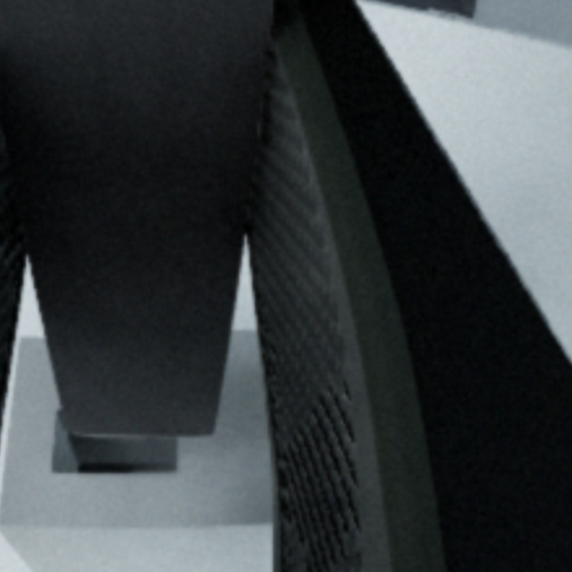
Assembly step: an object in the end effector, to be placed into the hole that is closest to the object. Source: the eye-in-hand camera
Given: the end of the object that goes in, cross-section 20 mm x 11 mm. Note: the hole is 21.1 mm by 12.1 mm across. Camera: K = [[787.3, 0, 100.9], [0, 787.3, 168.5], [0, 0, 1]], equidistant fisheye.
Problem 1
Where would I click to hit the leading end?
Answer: (142, 422)
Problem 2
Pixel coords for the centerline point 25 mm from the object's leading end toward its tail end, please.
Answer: (139, 334)
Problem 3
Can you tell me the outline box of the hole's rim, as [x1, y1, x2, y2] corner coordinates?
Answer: [50, 407, 177, 472]
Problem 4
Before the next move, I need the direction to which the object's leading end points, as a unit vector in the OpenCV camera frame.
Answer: [0.06, 0.68, 0.73]
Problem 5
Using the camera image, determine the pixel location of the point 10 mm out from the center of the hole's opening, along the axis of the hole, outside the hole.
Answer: (107, 415)
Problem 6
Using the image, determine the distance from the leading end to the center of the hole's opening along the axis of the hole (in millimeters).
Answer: 17.8
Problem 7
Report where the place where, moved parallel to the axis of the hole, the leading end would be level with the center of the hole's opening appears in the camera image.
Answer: (151, 467)
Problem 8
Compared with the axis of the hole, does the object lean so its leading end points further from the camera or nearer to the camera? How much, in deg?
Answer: 1° further
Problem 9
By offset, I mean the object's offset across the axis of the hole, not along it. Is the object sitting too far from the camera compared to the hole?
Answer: No
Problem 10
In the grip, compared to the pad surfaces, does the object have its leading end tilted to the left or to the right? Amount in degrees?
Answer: 0°
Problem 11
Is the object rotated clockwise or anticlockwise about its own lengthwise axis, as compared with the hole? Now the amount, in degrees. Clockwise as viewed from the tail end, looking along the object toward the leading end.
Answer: 0°
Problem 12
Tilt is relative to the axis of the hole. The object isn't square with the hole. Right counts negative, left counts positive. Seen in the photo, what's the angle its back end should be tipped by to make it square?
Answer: 4°
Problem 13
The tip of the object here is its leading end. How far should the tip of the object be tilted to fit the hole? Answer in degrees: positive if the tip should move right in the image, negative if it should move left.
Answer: +4°
